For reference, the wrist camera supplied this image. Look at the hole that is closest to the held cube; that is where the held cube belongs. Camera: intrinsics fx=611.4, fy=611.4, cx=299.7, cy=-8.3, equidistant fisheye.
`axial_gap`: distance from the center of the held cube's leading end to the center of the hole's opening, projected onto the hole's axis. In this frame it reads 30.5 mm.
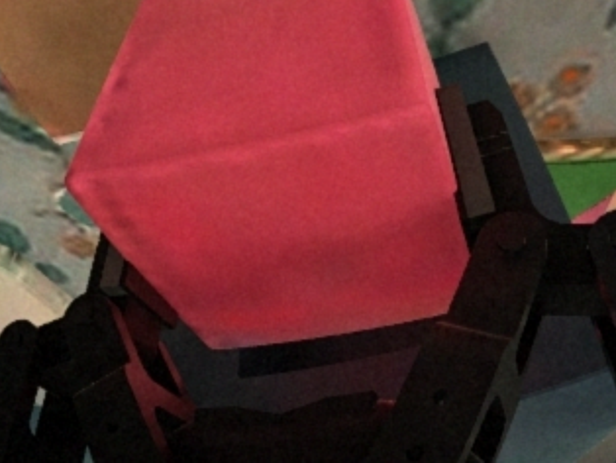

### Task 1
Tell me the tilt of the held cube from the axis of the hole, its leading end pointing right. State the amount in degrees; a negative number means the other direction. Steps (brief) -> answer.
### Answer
Leading end at [342, 224]
50 mm back along its center line: [283, 95]
If it were straight, that would be at [277, 94]
The difference has a component of 4.9 px right
At about 4.32 px/mm, that's 4.9 / 4.32 = 1.1 mm
Its tail end leans asin(1.1 / 50) = 1° that way, so its leading end points left
So: -1
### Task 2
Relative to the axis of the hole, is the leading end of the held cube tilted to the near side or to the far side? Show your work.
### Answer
If it were straight, the held cube would be seen about 42° from end-on
It's seen about 40° from end-on
Its tail end leans 42 - 40 = 2° to the near side, so its leading end points to the far side
So: far side
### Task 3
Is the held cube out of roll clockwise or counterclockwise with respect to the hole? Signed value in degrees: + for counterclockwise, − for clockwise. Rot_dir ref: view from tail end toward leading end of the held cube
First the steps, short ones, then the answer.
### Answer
Across its leading end, its midline runs from [224, 246] to [469, 194]
Matched to the hole, that would run from [223, 249] to [468, 191]
So it's rolled about 2° clockwise
So: -2
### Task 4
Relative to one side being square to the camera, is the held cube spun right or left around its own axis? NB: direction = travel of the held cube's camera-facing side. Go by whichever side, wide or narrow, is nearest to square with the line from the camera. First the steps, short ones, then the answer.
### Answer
Across its leading end, its midline runs from [224, 246] to [469, 194]
Square to the camera, that would run from [225, 274] to [457, 169]
So it's rolled about 17° left
So: left
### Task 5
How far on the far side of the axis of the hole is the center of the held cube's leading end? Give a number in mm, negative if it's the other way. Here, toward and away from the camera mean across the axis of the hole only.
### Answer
-10.6
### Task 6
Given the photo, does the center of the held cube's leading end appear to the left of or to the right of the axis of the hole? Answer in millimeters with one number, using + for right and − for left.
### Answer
+4.1
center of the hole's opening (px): [348, 264]
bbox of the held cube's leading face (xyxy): [212, 110, 496, 352]
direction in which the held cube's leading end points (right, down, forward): [0.31, 0.83, 0.47]
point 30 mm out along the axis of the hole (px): [318, 208]
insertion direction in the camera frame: [0.34, 0.83, 0.44]
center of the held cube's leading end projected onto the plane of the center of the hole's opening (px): [371, 280]
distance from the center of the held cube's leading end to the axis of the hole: 11.4 mm
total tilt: 2°
